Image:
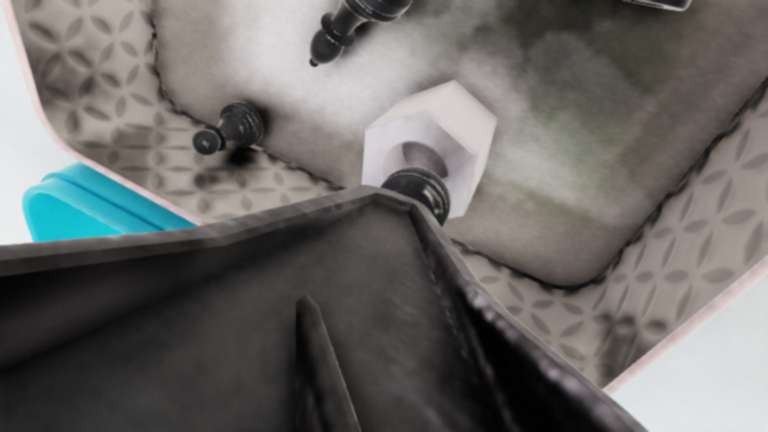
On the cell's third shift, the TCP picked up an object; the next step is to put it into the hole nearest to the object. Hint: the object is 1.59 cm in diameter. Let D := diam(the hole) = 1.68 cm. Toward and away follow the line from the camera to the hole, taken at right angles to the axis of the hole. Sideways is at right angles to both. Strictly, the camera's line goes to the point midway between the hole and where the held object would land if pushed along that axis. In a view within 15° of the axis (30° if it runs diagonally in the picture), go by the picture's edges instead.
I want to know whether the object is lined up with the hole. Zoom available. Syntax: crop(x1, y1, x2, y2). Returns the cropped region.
crop(360, 70, 560, 270)
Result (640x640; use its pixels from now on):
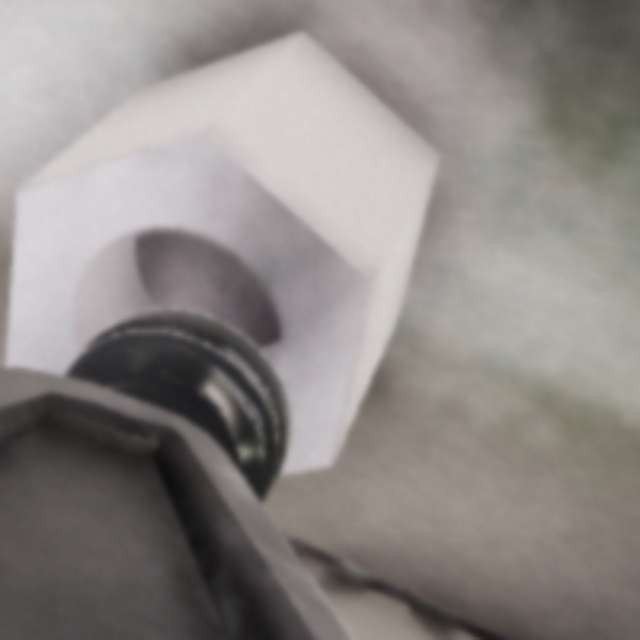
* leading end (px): [181, 410]
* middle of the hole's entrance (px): [174, 331]
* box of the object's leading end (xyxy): [76, 305, 294, 508]
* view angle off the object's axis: 33.8°
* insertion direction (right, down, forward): [0.37, -0.50, 0.78]
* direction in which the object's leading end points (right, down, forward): [0.38, -0.50, 0.78]
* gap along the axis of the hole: 11.1 mm
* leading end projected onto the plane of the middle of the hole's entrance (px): [227, 342]
